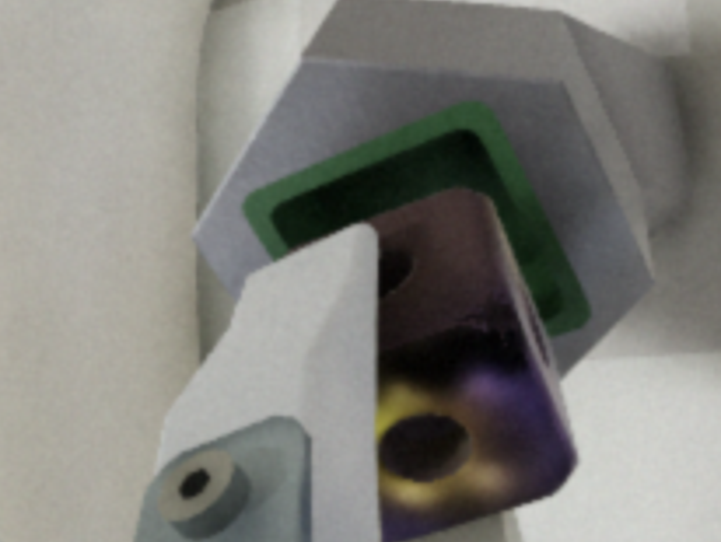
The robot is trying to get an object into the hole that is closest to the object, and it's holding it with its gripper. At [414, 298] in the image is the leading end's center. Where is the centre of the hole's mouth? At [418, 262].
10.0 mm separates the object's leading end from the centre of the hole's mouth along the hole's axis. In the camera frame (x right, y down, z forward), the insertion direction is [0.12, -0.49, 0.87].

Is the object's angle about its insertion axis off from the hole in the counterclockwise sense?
No.
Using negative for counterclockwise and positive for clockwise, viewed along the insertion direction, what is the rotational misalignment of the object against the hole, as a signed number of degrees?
+5°
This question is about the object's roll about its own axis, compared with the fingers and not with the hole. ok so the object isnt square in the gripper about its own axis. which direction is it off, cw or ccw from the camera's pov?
cw
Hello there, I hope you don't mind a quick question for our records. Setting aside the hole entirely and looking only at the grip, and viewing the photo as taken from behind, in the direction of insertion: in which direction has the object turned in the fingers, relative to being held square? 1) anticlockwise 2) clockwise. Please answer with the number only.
2
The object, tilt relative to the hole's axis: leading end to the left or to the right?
Left
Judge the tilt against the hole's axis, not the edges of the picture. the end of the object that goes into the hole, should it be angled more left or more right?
right
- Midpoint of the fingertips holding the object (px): [377, 351]
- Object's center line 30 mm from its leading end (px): [424, 427]
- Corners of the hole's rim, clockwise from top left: [263, 209], [472, 122], [569, 312], [372, 379]
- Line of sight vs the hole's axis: 33 degrees
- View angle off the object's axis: 35 degrees
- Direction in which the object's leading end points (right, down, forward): [-0.04, -0.49, 0.87]
